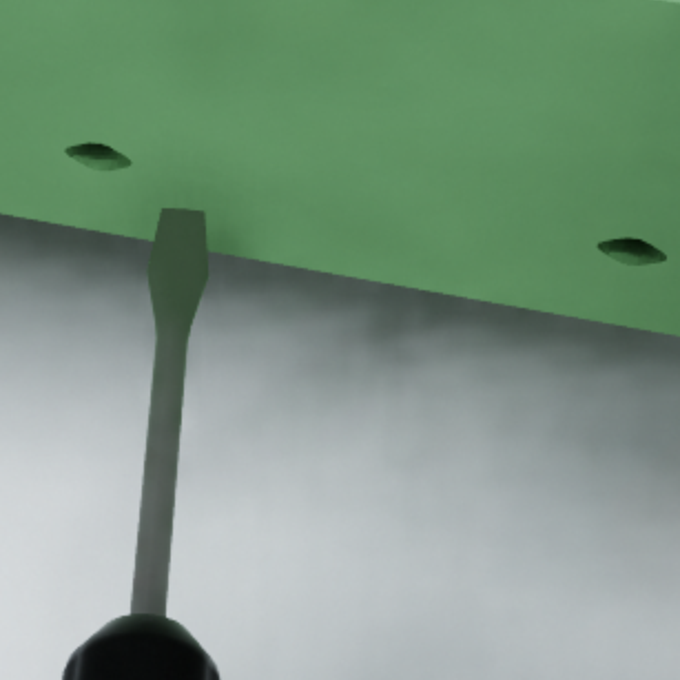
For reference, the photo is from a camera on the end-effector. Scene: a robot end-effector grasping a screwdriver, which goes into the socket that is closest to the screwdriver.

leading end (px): (183, 210)
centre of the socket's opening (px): (98, 157)
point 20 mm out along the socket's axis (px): (43, 305)
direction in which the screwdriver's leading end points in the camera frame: [0.02, -0.71, 0.71]
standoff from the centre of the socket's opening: 7.6 mm
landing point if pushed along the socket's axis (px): (200, 155)
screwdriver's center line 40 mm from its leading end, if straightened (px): (72, 559)
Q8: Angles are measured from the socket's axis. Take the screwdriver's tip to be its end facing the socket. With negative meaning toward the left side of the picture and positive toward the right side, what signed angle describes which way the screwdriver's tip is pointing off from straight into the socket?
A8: -9°
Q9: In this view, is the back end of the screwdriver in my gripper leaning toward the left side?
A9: No
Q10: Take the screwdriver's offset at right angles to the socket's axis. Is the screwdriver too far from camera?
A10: No
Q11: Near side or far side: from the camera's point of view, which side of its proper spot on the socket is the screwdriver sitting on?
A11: Near side
